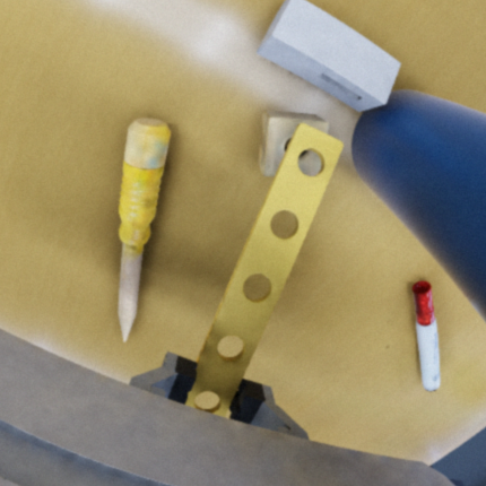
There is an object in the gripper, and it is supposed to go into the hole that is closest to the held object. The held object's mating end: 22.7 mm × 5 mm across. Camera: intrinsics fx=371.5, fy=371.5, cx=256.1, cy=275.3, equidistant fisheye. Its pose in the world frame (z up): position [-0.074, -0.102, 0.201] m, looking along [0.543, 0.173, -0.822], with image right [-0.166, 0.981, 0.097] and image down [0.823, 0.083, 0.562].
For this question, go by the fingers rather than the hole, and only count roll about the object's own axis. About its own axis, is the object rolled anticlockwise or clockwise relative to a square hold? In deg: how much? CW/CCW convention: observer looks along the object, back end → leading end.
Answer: 2° clockwise

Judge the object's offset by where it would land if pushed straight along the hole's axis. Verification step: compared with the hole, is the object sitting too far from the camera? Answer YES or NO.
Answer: NO

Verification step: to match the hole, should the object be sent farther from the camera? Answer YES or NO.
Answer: YES

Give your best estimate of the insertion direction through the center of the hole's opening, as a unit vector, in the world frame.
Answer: [-0.87, 0.29, -0.39]

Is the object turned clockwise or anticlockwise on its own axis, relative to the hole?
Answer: Anticlockwise

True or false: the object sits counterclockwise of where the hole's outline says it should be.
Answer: True.

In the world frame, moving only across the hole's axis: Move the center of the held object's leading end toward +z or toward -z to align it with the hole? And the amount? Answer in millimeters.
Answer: 6 mm -z

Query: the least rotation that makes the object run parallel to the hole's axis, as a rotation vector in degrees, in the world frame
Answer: [0, 0, 1]

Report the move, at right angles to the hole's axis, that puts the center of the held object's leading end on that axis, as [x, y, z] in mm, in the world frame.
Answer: [2.8, 0.9, -5.6]

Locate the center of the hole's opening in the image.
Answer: (340, 87)

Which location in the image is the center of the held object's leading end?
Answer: (322, 132)

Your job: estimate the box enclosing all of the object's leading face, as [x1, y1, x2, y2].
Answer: [299, 120, 345, 144]

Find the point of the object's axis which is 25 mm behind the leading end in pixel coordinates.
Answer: (300, 181)

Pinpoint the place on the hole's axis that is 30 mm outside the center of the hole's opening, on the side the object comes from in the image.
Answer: (318, 139)

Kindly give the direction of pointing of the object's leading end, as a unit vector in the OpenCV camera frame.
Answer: [0.40, -0.91, -0.09]

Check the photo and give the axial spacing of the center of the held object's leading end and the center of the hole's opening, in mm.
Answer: 28

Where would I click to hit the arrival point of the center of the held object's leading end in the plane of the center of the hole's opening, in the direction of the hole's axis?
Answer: (343, 82)

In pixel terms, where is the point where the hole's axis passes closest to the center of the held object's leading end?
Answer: (319, 135)

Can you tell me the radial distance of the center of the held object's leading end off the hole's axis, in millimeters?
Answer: 6
